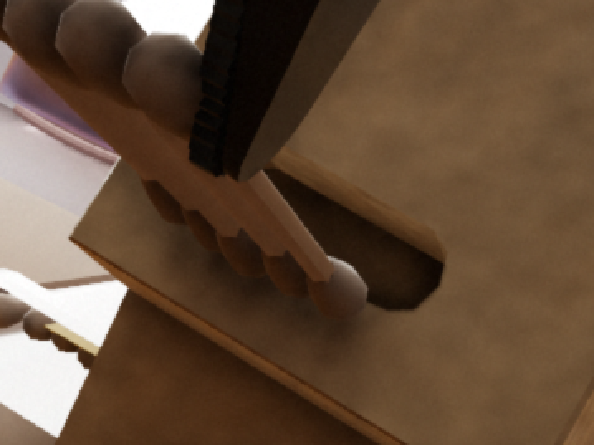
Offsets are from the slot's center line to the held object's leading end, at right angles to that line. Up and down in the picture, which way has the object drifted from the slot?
Down
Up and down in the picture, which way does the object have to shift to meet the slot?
Up
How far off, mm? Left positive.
4.1 mm
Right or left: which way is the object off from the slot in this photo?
It's off to the left.
